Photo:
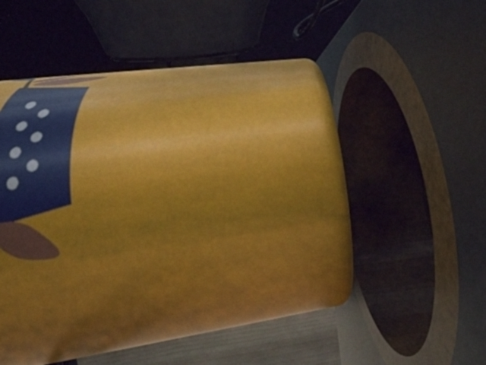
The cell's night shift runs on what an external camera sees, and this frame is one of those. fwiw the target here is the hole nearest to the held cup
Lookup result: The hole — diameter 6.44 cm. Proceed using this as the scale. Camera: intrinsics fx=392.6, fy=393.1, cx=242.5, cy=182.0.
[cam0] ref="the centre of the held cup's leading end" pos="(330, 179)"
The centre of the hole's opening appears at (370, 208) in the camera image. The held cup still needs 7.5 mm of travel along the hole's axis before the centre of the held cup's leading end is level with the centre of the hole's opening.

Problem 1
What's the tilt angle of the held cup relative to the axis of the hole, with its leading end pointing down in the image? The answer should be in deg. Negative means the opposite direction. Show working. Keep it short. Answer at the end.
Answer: Leading end at (330, 179)
50 mm back along its center line: (139, 206)
If it were straight, that would be at (133, 205)
The difference has a component of 0.8 px down in the image
At about 3.88 px/mm, that's 0.8 / 3.88 = 0.2 mm
Its tail end leans asin(0.2 / 50) = 0° that way
Answer: 0
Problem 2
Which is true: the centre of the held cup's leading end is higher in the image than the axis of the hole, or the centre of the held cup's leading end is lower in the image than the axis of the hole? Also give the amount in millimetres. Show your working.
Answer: Leading end at (330, 179), hole at (370, 208)
Gap along the axis ≈ 7.5 mm
Pushed straight in, it lands at (360, 176)
Its miss has a component of 33.0 px up in the image
Scale that way ≈ 4.15 px/mm
Offset = 33.0 / 4.15 = 8.0 mm
Answer: Higher, 8.0 mm
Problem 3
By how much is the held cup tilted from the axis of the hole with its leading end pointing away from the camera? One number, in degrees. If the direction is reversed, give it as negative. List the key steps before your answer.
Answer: If it were straight, the held cup would be seen about 79° from end-on
It's seen about 84° from end-on
Its tail end leans 84 - 79 = 5° farther from the camera, so its leading end points closer to the camera
Answer: -5
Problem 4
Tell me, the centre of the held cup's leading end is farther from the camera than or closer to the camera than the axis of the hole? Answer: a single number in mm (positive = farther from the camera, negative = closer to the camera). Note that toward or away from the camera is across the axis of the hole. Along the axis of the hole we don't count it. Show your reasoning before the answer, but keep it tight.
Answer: Leading end at (330, 179), hole at (370, 208)
Gap along the axis ≈ 7.5 mm
Pushed straight in, it lands at (360, 176)
Its miss has a component of 4.6 px farther from the camera
Scale that way ≈ 1.13 px/mm
Offset = 4.6 / 1.13 = 4.1 mm
Answer: 4.1
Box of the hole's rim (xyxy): [337, 67, 434, 356]
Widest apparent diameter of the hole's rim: 292 px
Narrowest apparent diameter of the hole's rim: 86 px
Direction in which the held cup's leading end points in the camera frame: [0.98, -0.14, -0.12]
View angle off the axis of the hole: 74°
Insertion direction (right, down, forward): [0.99, -0.13, -0.03]
